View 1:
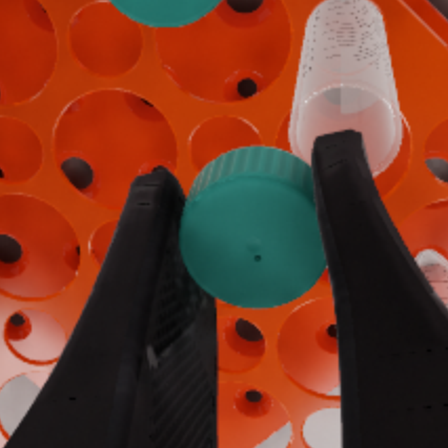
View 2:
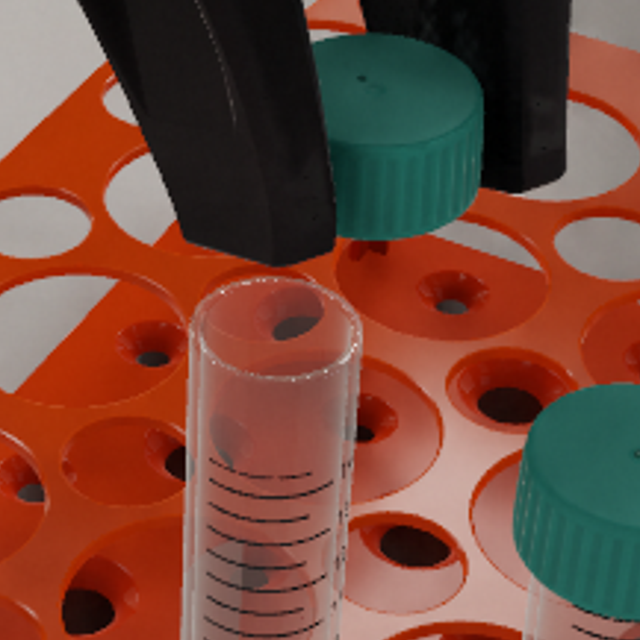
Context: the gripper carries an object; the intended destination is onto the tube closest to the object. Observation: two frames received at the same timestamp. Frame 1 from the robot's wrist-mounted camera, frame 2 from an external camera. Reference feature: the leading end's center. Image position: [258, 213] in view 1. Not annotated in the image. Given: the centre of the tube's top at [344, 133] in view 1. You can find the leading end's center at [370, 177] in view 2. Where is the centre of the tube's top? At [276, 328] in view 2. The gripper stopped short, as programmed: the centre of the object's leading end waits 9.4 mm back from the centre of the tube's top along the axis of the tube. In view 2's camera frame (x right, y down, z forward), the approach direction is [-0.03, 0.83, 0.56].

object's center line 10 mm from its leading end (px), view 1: [253, 243]
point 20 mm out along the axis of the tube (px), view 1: [345, 183]
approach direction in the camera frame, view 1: [0.18, -0.43, 0.89]
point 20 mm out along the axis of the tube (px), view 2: [285, 160]
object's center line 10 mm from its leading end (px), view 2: [374, 92]
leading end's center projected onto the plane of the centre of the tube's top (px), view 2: [364, 253]
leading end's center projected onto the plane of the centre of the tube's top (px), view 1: [263, 189]
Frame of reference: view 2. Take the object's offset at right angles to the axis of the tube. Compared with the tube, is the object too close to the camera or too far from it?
Too far
